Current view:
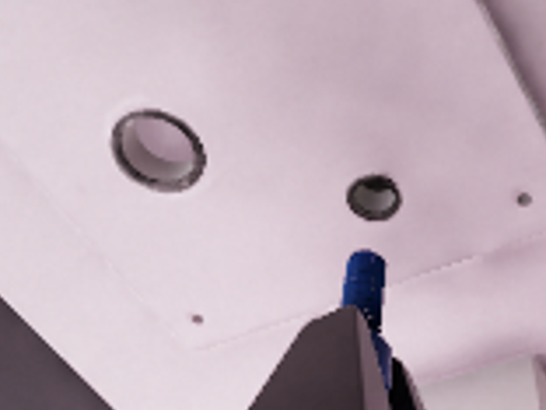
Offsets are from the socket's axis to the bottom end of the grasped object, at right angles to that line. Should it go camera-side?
Yes.
